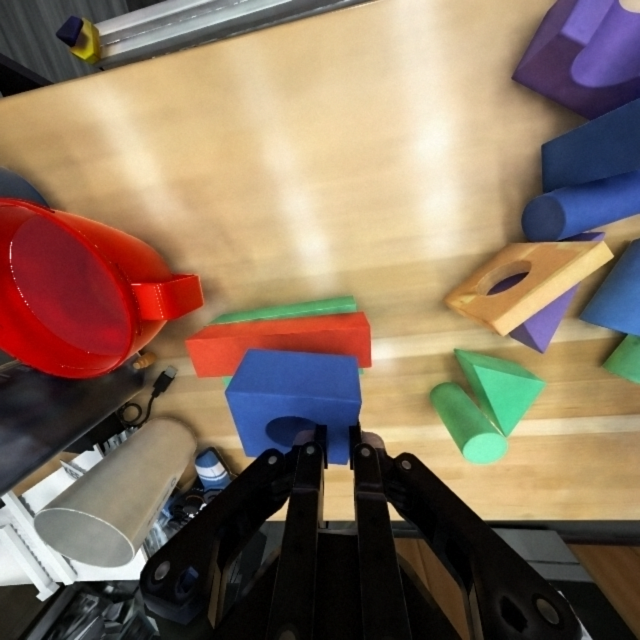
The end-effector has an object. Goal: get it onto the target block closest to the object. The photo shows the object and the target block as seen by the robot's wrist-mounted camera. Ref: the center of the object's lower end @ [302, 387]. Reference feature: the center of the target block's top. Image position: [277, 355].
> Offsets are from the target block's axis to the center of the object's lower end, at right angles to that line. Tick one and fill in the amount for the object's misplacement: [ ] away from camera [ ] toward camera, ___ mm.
Away from camera, 12.9 mm
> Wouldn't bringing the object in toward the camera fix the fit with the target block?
Yes
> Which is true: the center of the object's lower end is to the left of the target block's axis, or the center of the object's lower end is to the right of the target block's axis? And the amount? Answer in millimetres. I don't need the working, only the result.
27.6 mm right
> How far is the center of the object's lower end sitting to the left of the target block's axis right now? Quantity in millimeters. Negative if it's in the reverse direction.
-27.6
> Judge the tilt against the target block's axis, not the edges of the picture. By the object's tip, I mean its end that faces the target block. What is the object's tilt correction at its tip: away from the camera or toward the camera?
The tip needs 13° away from the camera.
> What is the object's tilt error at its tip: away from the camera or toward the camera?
The tip is off by 13° toward the camera.
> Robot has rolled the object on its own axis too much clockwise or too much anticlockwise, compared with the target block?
clockwise
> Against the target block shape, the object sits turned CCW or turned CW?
CW
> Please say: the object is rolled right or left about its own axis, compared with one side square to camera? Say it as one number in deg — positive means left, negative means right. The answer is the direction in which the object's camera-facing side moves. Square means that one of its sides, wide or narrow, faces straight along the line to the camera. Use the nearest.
6
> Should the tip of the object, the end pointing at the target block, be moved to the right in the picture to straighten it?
Yes
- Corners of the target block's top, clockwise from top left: [183, 341], [370, 325], [372, 368], [197, 379]
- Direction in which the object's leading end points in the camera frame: [0.06, -0.55, 0.83]
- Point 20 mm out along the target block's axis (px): [269, 368]
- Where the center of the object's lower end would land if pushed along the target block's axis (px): [304, 378]
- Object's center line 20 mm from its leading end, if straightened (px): [298, 405]
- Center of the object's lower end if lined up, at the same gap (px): [273, 362]
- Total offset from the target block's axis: 30.5 mm
